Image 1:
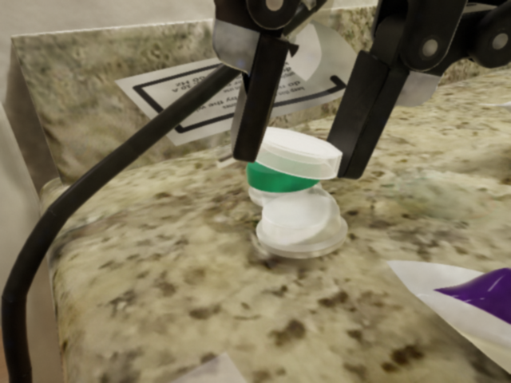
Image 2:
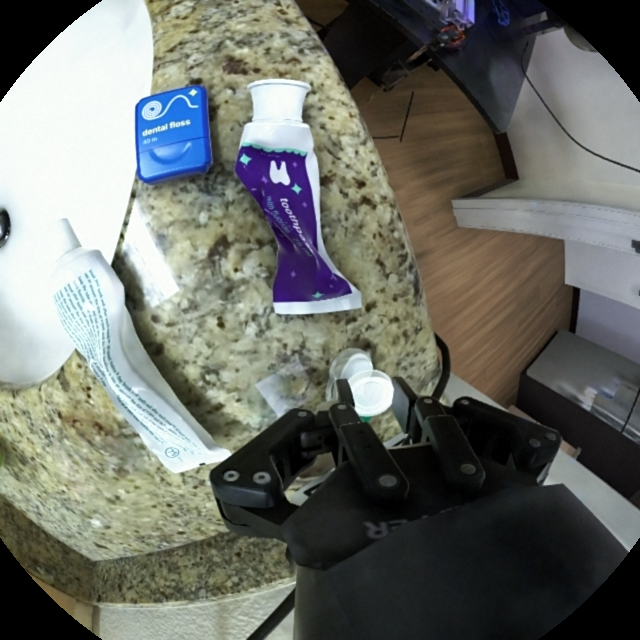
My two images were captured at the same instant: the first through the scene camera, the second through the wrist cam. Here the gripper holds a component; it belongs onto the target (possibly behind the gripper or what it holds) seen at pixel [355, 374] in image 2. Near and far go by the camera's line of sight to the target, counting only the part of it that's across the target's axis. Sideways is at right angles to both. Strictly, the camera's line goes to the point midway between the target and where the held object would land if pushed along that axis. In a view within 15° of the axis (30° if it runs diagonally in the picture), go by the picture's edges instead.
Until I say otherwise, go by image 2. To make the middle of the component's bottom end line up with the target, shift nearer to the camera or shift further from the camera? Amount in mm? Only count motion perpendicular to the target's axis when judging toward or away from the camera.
3.9 mm nearer
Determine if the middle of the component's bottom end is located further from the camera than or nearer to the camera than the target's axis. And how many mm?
3.9 mm further
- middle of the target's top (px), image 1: [300, 208]
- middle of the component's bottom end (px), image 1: [291, 161]
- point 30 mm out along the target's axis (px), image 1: [296, 124]
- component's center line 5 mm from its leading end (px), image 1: [295, 147]
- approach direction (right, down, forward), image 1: [0.09, 0.90, 0.42]
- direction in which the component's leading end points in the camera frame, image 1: [-0.23, 0.91, 0.35]
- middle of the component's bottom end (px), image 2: [368, 390]
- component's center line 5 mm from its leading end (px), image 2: [369, 395]
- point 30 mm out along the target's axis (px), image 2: [377, 397]
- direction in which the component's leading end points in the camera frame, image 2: [0.00, -0.35, 0.94]
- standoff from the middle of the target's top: 16.5 mm
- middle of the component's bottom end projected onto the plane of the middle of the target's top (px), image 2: [357, 378]
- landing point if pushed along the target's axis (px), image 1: [293, 204]
